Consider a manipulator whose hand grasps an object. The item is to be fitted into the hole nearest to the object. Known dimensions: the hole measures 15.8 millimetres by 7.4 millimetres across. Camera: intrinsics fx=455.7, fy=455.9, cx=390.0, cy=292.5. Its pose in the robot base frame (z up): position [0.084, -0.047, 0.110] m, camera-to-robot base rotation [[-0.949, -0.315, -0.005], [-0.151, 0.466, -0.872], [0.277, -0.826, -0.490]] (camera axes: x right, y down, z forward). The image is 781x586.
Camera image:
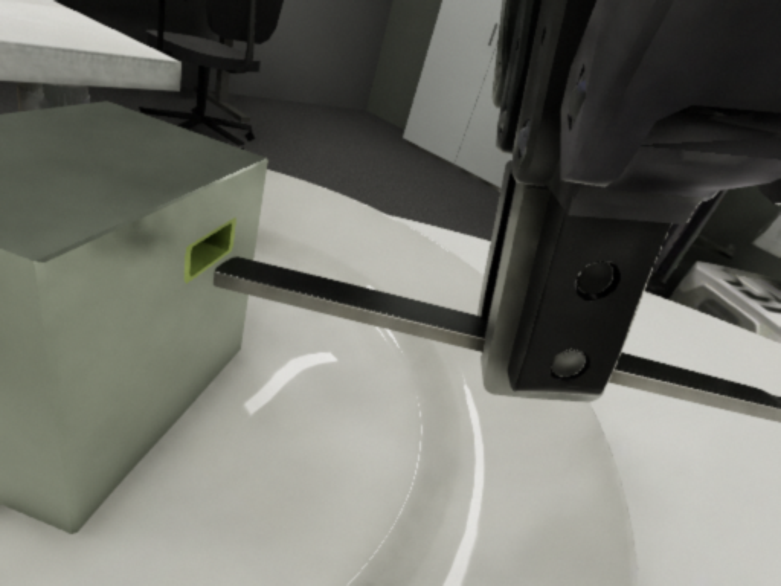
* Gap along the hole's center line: 0.0079 m
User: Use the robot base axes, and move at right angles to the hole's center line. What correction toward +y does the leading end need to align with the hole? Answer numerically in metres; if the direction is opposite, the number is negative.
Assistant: -0.0095
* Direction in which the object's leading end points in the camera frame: [-0.97, -0.24, -0.01]
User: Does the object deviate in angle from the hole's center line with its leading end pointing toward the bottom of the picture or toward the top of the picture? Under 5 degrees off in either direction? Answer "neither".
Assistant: Down
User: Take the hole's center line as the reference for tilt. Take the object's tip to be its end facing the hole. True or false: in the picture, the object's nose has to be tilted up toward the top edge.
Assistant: True
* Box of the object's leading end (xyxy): [209, 255, 234, 286]
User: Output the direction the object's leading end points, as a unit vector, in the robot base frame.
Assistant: [1.00, 0.04, -0.06]
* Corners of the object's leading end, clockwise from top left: (210, 270), (234, 255), (233, 268), (209, 286)
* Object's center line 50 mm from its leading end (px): (469, 331)
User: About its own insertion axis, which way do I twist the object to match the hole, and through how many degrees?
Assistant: Counterclockwise, through 10 degrees.
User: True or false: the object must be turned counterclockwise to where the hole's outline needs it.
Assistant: True
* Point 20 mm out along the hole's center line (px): (296, 280)
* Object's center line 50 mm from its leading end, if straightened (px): (463, 359)
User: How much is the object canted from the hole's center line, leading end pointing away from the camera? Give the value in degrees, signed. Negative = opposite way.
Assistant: -3
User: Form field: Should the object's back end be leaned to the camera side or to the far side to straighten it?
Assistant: The back end should be leaned 3° to the camera side.
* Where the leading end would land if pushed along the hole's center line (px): (185, 256)
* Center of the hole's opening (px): (211, 248)
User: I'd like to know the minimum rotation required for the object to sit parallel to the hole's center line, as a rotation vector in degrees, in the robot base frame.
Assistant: [0, -4, -6]
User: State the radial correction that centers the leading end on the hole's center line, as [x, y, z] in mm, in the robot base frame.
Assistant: [-0.6, -9.5, -2.3]
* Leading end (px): (222, 269)
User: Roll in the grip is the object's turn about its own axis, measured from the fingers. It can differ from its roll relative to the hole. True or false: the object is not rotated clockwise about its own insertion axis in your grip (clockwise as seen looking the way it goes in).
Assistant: False
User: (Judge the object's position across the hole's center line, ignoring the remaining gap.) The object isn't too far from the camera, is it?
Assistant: No, it isn't.
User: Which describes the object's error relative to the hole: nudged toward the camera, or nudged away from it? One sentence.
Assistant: It's nudged toward the camera.
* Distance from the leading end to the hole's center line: 0.0098 m
